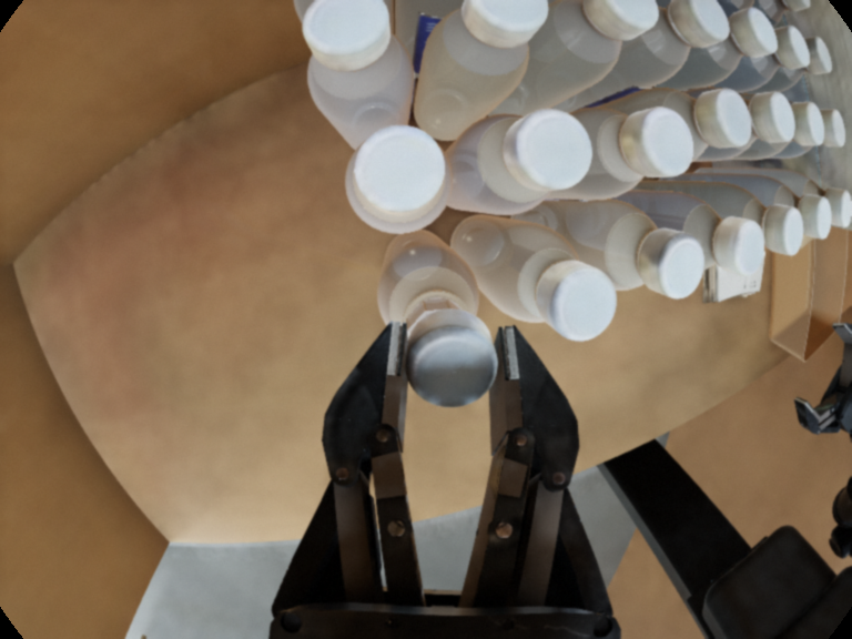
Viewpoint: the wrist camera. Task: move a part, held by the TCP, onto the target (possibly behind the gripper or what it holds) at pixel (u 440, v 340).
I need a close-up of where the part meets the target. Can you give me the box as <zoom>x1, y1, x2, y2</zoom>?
<zoom>350, 240, 510, 400</zoom>
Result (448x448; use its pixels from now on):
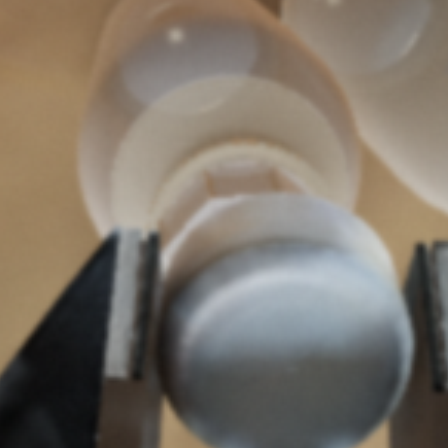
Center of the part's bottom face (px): (280, 302)
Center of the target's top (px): (252, 280)
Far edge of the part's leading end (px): (311, 398)
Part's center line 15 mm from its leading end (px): (284, 355)
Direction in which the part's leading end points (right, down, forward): [0.02, -0.37, 0.93]
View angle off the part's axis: 26°
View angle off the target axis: 23°
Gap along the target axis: 5 mm
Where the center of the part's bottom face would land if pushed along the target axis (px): (275, 289)
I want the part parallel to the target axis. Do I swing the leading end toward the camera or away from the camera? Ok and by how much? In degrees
Away, 1°
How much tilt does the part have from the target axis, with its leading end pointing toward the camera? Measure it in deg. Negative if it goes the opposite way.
1
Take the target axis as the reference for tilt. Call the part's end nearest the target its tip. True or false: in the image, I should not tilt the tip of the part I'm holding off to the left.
False
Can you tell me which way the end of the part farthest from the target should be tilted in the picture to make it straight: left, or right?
Right
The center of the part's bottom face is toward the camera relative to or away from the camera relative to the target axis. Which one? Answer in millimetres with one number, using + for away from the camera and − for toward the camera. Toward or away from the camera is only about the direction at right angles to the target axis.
2
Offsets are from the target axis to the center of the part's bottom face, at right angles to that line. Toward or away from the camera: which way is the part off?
Away from the camera
